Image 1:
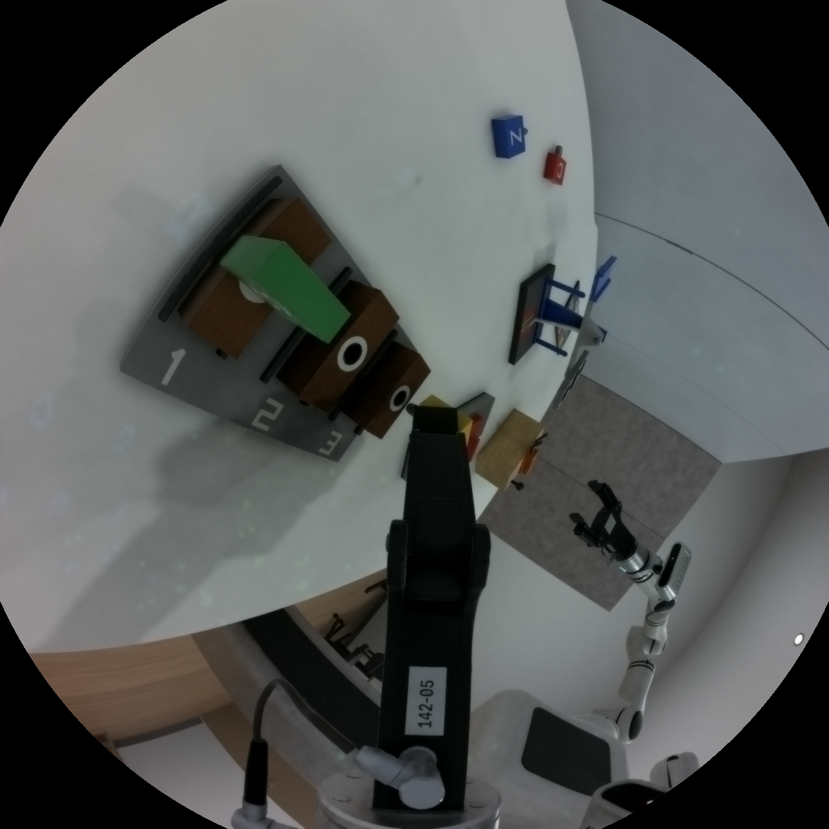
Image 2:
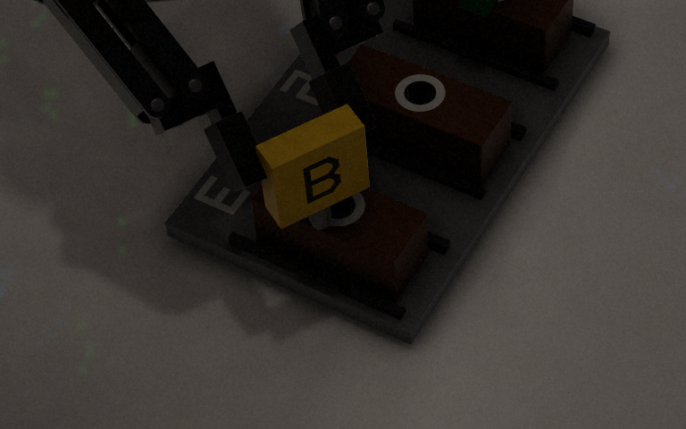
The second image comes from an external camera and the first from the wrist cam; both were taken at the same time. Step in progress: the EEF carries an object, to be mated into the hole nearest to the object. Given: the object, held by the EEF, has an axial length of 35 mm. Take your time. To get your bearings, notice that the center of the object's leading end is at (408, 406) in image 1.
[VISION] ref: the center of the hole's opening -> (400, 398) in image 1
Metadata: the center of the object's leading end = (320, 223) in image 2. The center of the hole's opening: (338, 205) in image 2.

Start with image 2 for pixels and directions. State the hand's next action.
Move the object 5.0 mm to the right and 6.8 mm further from the camera. Then slide it straight in.
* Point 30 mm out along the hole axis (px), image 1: (448, 430)
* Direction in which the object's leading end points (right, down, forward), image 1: [-0.73, -0.50, 0.46]
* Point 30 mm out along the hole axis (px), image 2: (332, 130)
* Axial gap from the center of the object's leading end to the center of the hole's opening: 1.7 mm
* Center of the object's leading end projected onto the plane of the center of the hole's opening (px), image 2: (321, 227)
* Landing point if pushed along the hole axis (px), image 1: (406, 404)
